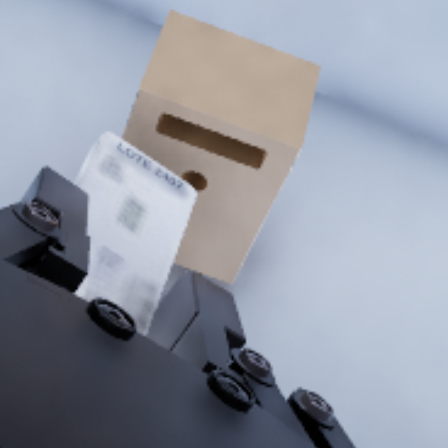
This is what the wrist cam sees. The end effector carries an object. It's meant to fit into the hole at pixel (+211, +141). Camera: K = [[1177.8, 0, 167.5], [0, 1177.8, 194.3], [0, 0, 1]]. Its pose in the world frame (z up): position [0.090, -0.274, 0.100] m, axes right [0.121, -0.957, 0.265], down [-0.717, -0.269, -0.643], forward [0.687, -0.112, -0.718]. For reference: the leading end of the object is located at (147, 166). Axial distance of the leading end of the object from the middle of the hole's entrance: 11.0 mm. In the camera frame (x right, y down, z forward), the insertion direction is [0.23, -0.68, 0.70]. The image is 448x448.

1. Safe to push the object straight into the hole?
No. Tilt the object's tail end 6° away from the viewer, pivoting on its leading end. Turn it 15° anticlockwise, as seen from its tail end. Move the object 9 mm to the right. Then slide it straight in.
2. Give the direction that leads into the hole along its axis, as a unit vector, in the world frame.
[0.99, -0.11, 0.00]
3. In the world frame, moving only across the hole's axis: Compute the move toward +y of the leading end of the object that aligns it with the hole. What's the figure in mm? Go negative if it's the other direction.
-9
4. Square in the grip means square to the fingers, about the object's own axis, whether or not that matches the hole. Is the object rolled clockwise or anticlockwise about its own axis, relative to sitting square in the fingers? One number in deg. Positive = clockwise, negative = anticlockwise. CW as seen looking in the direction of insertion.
-2
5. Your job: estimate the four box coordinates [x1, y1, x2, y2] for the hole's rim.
[154, 111, 268, 170]
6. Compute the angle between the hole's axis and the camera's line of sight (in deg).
43°
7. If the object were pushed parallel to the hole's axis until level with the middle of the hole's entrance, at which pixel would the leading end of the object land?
(161, 126)
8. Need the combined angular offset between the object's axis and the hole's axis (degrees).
6°
